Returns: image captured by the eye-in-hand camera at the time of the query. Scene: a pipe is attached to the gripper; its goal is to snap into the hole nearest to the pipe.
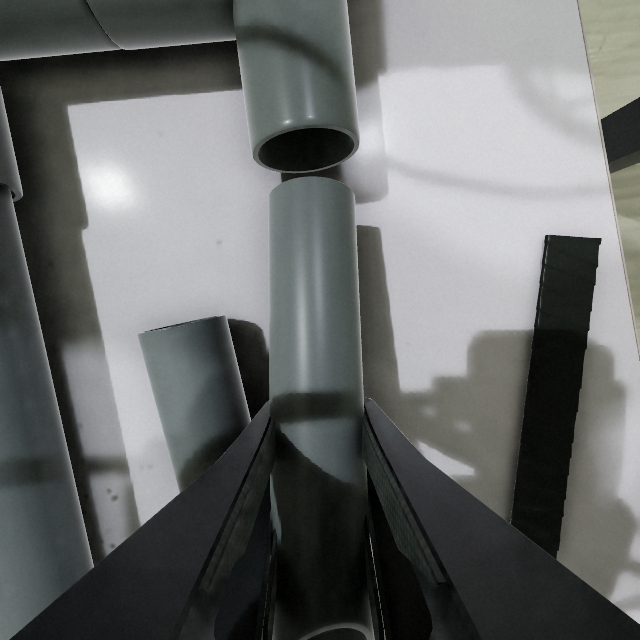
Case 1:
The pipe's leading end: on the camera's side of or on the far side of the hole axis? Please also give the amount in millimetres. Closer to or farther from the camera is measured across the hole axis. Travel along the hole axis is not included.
Far side, 2 mm
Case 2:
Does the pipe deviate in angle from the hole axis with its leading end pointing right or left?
Right
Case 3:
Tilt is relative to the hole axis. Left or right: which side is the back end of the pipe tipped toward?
Left
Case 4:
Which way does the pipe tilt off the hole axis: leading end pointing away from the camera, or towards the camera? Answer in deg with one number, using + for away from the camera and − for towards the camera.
13
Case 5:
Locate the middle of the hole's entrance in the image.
(306, 152)
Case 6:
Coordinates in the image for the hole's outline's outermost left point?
(259, 157)
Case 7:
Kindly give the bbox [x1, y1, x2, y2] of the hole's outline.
[259, 127, 353, 170]
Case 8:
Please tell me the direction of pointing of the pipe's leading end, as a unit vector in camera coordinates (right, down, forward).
[-0.03, -0.99, 0.13]
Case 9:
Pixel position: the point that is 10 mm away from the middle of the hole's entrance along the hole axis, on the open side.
(310, 186)
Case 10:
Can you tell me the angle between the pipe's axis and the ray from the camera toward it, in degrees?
62°
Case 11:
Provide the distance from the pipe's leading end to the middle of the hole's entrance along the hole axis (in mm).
14 mm
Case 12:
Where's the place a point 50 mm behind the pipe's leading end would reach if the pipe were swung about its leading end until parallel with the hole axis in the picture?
(329, 359)
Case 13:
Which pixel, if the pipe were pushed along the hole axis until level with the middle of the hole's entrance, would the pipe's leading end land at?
(306, 154)
